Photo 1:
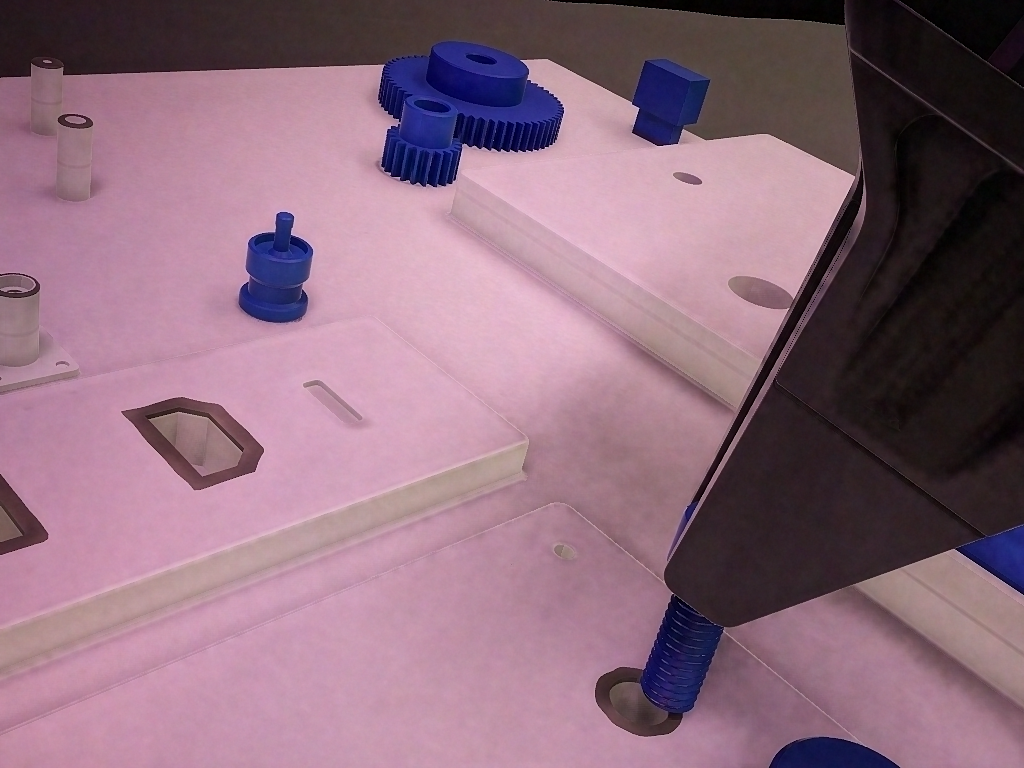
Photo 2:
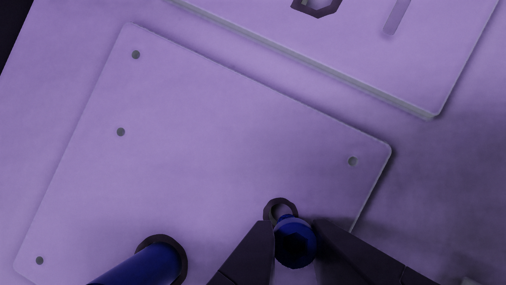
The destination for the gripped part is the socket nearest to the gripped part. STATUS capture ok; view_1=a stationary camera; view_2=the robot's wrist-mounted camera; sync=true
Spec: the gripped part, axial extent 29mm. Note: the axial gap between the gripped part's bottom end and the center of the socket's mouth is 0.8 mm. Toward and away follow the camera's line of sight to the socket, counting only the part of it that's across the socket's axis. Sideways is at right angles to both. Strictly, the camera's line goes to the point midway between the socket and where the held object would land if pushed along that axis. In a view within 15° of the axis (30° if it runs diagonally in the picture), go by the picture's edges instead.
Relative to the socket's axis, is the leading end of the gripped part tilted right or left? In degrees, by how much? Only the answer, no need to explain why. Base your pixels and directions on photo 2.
Left, 6°

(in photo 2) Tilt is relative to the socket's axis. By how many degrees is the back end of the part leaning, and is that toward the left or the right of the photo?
6°, toward the right.

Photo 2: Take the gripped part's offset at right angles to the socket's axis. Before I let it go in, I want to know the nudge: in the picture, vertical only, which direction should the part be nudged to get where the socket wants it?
Up

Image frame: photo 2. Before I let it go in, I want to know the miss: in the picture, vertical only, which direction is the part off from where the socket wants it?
Down

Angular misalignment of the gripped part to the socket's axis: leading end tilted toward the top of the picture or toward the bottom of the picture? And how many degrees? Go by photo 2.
Down, 1°
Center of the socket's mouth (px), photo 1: (639, 700)
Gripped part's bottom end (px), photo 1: (666, 693)
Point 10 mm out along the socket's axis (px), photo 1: (660, 650)
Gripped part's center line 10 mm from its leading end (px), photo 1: (688, 638)
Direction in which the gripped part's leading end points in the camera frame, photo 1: [-0.24, 0.88, 0.40]
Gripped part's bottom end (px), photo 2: (288, 225)
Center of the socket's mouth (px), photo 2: (280, 215)
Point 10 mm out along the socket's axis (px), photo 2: (278, 221)
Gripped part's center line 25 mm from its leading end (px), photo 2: (292, 242)
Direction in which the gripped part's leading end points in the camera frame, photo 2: [0.05, 0.03, 1.00]
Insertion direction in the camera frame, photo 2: [0.15, 0.02, 0.99]
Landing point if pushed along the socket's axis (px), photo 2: (288, 224)
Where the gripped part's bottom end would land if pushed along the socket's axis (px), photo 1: (664, 697)

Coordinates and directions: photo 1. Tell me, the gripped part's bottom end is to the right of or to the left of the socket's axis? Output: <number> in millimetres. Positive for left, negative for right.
-3.1

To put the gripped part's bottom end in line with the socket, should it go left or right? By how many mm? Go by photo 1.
Left, 3.1 mm
